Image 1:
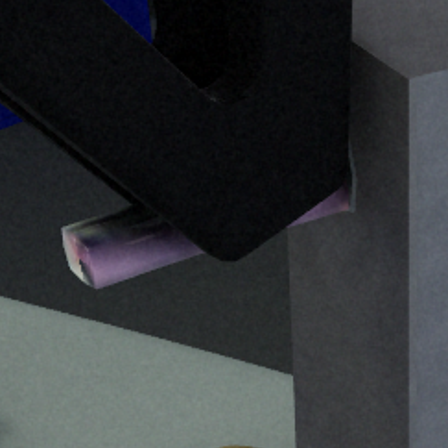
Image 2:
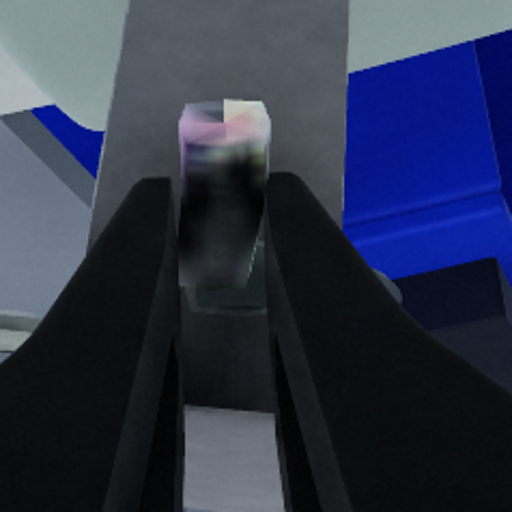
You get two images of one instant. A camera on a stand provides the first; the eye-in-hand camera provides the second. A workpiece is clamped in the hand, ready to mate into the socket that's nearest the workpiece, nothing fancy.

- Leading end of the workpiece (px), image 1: x=333, y=178
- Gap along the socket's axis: 1 mm
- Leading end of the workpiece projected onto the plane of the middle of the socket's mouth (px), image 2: x=212, y=273
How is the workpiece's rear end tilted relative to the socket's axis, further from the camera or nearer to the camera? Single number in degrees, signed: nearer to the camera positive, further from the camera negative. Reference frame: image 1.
-1
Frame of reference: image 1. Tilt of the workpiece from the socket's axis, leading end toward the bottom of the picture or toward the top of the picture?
Up
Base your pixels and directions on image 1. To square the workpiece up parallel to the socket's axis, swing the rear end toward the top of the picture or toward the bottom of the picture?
Up
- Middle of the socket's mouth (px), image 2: x=245, y=277
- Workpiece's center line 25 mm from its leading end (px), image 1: x=87, y=255
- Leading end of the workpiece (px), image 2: x=212, y=270
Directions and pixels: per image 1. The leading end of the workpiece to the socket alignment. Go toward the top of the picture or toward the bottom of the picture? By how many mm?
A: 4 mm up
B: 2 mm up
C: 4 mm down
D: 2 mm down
B
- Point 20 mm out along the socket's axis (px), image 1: x=133, y=210
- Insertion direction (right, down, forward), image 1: [0.90, -0.24, 0.35]
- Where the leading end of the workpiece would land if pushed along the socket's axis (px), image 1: x=342, y=176
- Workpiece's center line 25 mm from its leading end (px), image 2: x=224, y=128
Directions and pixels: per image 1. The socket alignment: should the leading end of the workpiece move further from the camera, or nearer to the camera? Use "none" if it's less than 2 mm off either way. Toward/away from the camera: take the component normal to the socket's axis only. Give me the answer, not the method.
Further
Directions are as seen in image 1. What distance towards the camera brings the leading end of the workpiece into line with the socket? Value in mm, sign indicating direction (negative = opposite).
-3
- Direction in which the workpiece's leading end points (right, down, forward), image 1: [0.90, -0.30, 0.33]
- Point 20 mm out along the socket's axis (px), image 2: x=259, y=182
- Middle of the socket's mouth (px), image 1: x=326, y=163
